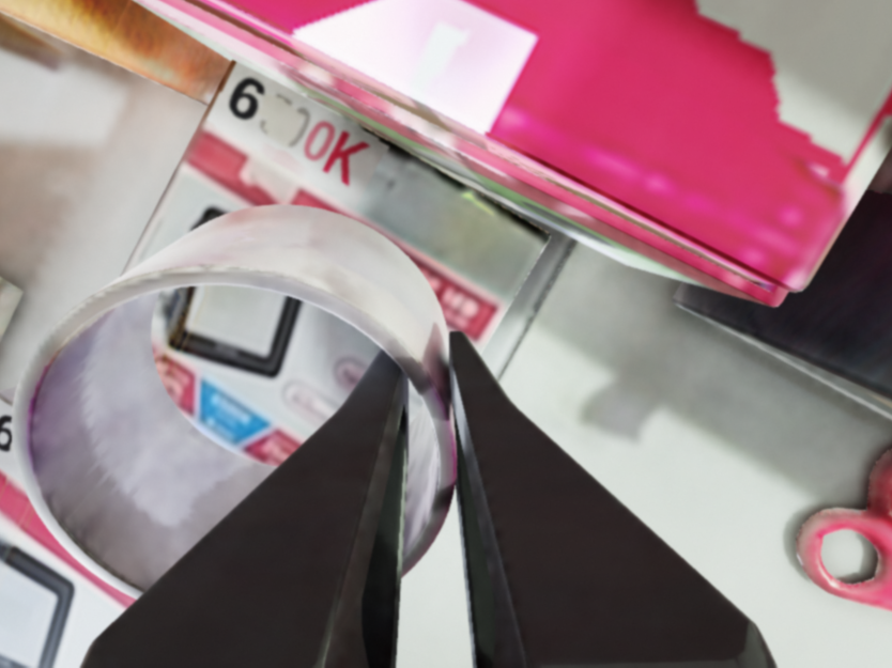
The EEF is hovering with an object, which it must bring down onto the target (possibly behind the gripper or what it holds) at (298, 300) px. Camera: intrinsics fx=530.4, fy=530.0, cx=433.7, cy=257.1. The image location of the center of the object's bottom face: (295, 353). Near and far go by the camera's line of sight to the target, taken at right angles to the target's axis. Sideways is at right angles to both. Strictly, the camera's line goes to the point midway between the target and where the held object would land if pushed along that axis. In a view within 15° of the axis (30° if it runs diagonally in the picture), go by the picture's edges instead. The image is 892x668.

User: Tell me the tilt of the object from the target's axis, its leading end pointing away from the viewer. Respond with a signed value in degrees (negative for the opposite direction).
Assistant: 1
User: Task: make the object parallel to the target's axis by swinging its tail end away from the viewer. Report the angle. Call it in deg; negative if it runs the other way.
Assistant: 1
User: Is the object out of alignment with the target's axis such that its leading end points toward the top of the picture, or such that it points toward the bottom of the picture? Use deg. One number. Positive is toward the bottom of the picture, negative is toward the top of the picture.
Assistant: -19
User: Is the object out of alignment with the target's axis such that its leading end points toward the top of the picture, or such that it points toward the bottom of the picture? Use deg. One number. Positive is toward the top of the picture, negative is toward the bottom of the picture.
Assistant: 19
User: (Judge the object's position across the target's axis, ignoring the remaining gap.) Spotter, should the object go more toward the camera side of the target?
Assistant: No
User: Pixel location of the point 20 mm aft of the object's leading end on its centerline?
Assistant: (274, 397)
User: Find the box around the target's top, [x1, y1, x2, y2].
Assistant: [74, 50, 554, 550]
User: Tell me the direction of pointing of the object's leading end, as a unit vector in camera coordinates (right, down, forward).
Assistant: [-0.01, -0.32, 0.95]
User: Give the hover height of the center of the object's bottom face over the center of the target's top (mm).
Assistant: 17
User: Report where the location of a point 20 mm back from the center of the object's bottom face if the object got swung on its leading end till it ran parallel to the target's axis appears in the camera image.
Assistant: (260, 372)
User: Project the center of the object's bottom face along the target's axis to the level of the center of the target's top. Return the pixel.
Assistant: (318, 341)
